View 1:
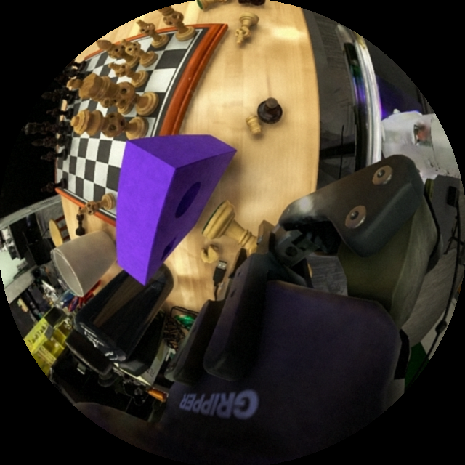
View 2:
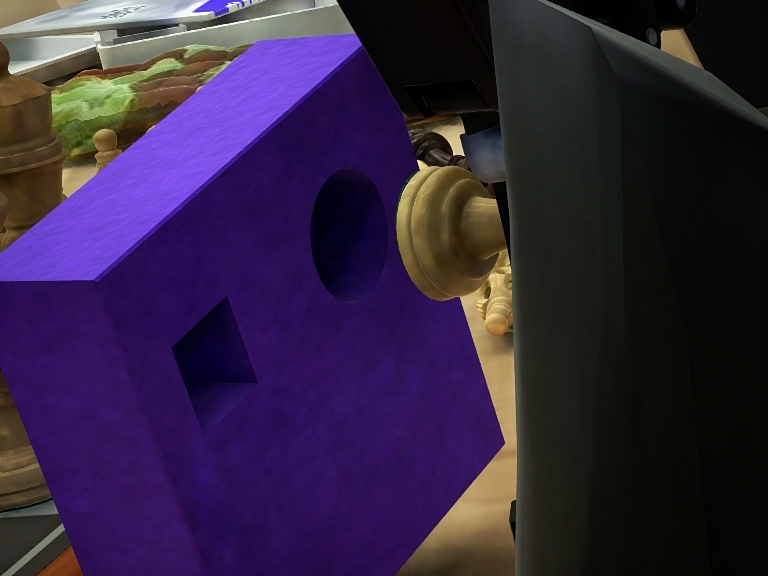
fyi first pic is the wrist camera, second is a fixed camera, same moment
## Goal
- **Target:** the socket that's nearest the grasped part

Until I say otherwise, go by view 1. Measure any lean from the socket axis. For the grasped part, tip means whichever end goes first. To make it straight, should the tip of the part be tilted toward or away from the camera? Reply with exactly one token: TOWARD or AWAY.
TOWARD
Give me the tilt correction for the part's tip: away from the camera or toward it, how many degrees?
Toward the camera, 5°
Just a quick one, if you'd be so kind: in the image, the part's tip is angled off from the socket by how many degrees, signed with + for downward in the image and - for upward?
-2°
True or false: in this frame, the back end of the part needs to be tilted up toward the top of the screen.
True
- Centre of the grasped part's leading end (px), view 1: [214, 217]
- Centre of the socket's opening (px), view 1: [188, 200]
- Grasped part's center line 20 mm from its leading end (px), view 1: [236, 233]
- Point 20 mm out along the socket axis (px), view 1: [210, 214]
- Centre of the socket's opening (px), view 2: [350, 234]
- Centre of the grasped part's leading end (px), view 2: [432, 233]
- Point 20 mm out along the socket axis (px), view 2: [421, 233]
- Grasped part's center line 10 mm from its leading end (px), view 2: [468, 229]
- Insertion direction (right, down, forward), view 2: [-0.83, 0.01, 0.56]
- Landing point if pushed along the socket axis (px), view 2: [350, 235]
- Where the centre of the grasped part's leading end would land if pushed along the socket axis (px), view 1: [188, 200]
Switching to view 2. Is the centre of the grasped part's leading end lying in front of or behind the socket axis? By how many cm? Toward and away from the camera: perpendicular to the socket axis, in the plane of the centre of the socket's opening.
0.00 cm
